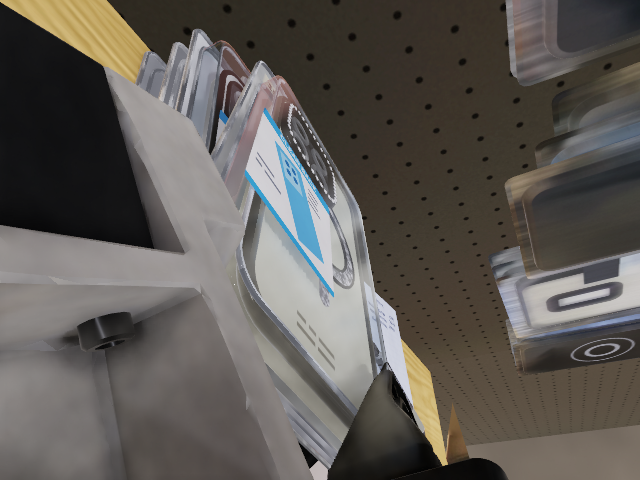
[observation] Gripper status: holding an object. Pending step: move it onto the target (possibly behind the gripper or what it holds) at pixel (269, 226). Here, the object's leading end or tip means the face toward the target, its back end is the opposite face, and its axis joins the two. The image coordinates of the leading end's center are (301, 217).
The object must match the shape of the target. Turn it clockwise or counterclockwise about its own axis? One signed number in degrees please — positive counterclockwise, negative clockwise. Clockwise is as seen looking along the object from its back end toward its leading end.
19

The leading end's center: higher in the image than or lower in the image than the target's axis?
lower

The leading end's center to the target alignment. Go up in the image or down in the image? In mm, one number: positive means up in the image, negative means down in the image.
1

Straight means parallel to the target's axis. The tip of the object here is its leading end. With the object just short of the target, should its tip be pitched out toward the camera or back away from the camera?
Back away from the camera

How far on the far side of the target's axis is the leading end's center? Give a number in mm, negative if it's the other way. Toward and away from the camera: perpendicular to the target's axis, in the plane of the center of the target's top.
0

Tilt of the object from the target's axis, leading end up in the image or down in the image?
down

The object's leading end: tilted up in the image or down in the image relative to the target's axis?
down

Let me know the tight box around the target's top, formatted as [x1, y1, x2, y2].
[164, 31, 323, 456]

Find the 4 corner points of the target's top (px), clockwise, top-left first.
(223, 31), (309, 153), (323, 456), (164, 414)

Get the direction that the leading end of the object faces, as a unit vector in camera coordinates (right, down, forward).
[-0.87, 0.41, 0.27]

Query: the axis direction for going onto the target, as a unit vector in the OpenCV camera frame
[-0.90, 0.28, 0.34]

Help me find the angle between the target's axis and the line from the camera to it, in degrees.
64°

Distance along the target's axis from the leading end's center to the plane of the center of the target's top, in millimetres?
16 mm

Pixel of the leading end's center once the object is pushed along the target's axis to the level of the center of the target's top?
(270, 228)

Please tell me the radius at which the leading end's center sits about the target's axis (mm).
1 mm
